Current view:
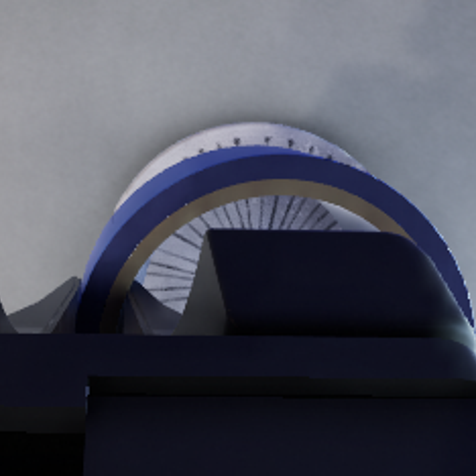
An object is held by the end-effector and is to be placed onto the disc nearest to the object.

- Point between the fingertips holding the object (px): (100, 290)
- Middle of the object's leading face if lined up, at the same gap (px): (274, 302)
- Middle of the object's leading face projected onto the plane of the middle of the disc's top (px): (239, 295)
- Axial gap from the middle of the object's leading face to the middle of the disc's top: 21 mm

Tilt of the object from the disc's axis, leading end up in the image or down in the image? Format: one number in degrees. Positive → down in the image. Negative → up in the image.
-5
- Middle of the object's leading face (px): (252, 314)

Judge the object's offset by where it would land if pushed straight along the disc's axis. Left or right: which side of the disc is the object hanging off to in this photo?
left

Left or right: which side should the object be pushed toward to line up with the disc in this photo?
right
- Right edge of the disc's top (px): (422, 285)

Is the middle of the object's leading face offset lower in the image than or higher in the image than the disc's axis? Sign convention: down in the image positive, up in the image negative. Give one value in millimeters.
3

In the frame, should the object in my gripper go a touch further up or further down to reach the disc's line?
up

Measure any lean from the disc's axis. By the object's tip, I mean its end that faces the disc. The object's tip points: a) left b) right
a

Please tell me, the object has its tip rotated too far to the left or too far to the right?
Too far to the left.
